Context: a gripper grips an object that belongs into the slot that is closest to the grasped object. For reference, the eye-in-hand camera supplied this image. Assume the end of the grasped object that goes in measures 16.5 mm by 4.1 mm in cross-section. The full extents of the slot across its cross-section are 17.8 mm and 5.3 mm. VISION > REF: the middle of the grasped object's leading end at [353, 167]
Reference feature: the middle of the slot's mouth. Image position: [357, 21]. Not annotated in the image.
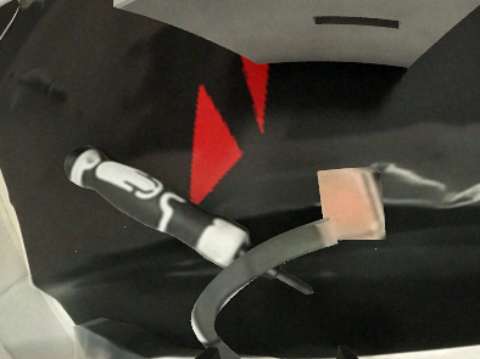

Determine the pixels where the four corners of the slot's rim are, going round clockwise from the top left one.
[311, 16], [402, 21], [398, 28], [315, 24]
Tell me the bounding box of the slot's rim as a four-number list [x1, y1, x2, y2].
[311, 16, 402, 28]
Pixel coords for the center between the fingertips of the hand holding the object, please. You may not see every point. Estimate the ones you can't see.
[279, 356]
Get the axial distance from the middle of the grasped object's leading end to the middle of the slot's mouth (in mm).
34.1 mm
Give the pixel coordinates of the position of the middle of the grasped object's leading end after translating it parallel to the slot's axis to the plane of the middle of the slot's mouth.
[355, 27]
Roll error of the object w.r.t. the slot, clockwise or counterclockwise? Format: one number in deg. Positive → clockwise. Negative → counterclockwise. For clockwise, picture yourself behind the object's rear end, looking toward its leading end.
12
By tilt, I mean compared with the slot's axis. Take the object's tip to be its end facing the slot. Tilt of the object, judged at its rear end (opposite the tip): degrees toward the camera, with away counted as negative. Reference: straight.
-7°
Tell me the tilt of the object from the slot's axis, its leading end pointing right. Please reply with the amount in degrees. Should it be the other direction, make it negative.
2
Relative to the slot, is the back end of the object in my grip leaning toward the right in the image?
No
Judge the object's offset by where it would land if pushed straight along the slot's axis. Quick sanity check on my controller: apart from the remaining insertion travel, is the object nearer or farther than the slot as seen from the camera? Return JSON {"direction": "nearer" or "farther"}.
{"direction": "farther"}
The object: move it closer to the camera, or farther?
Closer
